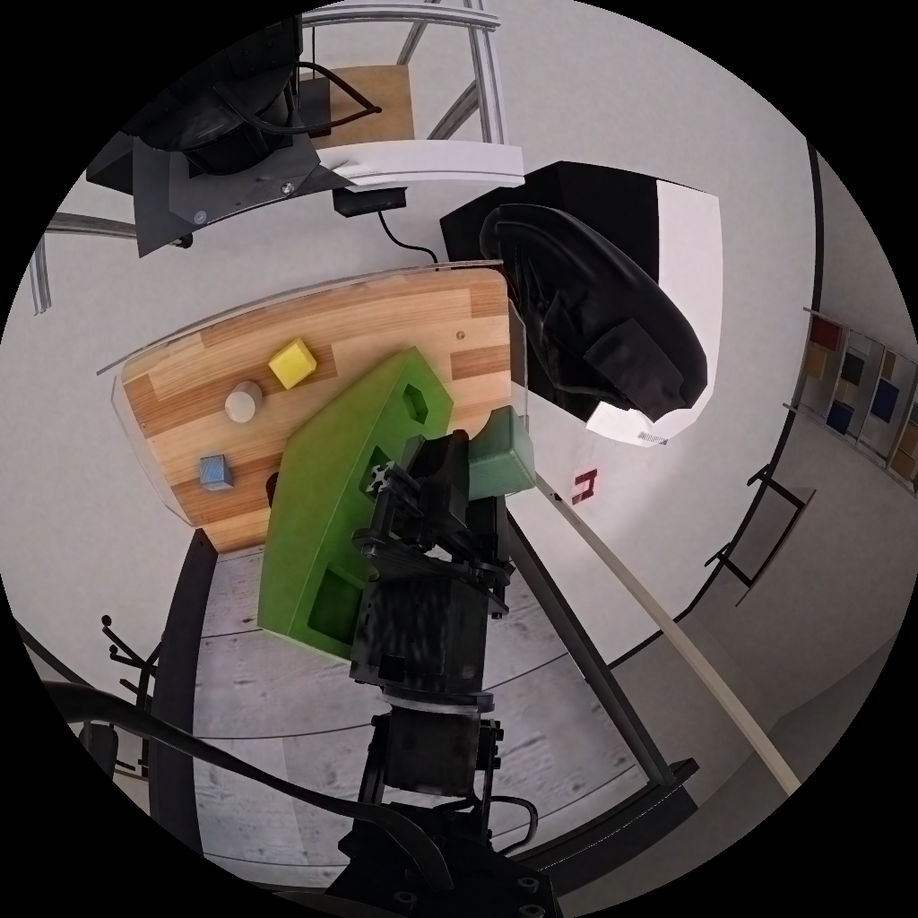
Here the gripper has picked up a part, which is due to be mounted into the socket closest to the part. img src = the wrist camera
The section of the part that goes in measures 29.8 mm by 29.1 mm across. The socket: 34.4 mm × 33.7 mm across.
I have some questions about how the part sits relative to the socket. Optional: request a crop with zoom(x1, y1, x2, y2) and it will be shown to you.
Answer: zoom(280, 320, 550, 590)
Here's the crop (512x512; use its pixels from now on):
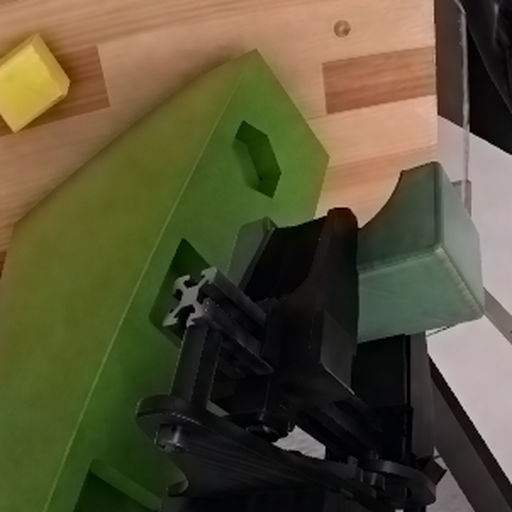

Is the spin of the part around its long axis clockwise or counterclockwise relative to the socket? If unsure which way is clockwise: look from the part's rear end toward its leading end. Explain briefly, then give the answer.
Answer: Across its leading end, its midline runs from (248, 337) to (265, 255)
Matched to the socket, that would run from (246, 334) to (268, 258)
So it's rolled about 5° counterclockwise
Final answer: counterclockwise

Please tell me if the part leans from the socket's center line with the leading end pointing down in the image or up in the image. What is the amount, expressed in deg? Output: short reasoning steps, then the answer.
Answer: Leading end at (257, 294)
50 mm back along its center line: (420, 249)
If it were straight, that would be at (419, 250)
The difference has a component of 1.2 px up in the image
At about 4.04 px/mm, that's 1.2 / 4.04 = 0.3 mm
Its rear end leans asin(0.3 / 50) = 0° that way
Final answer: 0°

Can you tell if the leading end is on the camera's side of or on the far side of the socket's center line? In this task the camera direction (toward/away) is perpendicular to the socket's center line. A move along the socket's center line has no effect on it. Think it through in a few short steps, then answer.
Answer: Leading end at (257, 294), socket at (200, 310)
Gap along the axis ≈ 26.2 mm
Pushed straight in, it lands at (190, 312)
Its miss has a component of 10.2 px towards the camera
Scale that way ≈ 2.06 px/mm
Offset = 10.2 / 2.06 = 5.0 mm
Final answer: camera's side
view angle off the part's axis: 56°
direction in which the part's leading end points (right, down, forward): [-0.87, 0.25, 0.43]
